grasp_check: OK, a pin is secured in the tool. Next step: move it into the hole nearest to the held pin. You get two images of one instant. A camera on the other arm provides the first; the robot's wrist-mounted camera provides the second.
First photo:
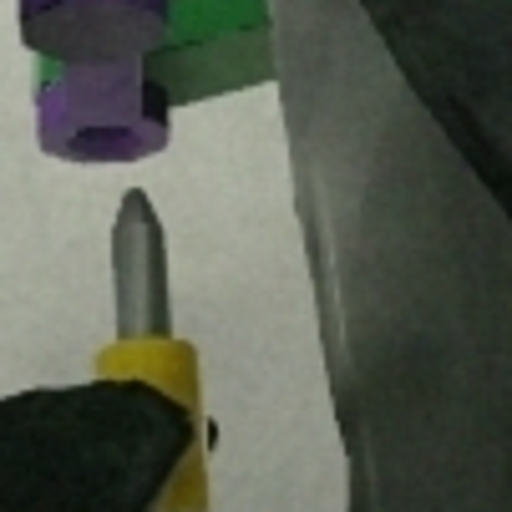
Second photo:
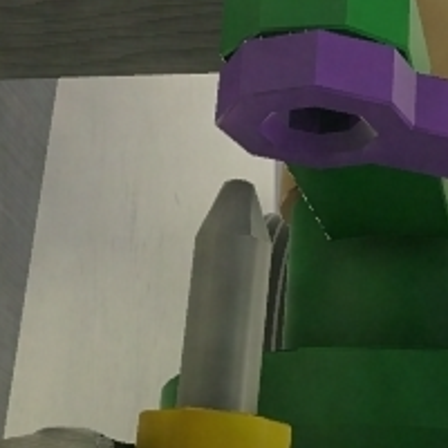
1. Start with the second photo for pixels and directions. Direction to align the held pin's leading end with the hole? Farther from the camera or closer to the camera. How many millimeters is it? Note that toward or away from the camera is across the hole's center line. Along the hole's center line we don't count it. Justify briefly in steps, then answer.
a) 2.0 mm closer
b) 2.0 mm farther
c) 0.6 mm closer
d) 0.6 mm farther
The second photo: leading end at [239, 182], hole at [317, 130]
The first photo: leading end at [134, 189], hole at [103, 140]
Let g be the gap along the axis, d the offset away from the second photo's camera, and s the offset to the right in the second photo
s ≈ -6.9 mm
In the second photo it looks 5.3 mm out along the axis: 0.92 g + 0.38 d + 0.01 s = 5.3
In the first photo it looks 4.0 mm across the axis (right is positive): 0.95 d - 0.31 s = 4.0
Solving: g = 5.0 mm, d = 2.0 mm
So: a
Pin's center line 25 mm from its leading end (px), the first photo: [148, 374]
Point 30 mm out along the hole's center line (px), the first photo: [111, 363]
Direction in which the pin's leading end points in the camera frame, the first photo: [-0.07, -0.86, 0.51]
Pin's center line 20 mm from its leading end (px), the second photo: [217, 399]
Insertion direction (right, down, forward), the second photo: [0.06, -0.90, 0.44]
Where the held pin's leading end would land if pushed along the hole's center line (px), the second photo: [243, 132]
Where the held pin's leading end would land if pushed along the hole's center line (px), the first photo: [133, 155]
